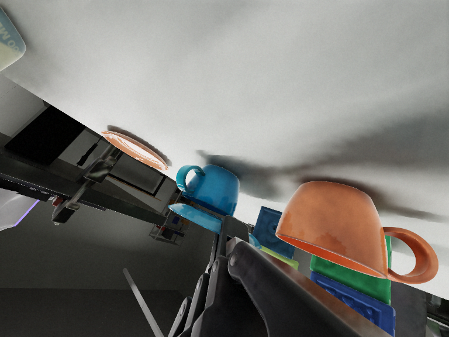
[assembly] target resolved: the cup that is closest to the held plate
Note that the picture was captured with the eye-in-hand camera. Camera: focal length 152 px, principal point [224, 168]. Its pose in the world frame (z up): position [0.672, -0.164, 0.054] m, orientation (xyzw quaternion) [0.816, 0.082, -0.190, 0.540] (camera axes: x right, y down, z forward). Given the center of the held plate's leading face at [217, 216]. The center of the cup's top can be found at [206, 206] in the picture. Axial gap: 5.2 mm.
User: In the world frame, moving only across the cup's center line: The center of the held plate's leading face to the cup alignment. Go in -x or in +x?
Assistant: -x
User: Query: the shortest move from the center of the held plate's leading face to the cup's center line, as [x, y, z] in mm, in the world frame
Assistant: [-15.1, -0.1, 0.0]
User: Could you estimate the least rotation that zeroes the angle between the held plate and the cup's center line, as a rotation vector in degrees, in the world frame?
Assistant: [-4, 0, 0]
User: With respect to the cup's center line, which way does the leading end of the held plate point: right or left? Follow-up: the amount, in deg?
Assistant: Left, 1°
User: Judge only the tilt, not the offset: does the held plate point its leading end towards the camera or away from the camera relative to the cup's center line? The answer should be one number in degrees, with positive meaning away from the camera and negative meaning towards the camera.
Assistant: -4
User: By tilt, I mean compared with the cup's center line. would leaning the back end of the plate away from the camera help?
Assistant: no
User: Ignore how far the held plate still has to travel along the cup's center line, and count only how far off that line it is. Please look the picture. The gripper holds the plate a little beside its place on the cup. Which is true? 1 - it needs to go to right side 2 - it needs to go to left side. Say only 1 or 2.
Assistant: 2
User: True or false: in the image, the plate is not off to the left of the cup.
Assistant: True
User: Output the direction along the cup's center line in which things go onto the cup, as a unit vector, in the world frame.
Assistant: [0.00, 0.00, -1.00]
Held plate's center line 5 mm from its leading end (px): [215, 221]
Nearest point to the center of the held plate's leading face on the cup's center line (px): [204, 211]
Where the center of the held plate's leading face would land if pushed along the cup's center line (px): [219, 212]
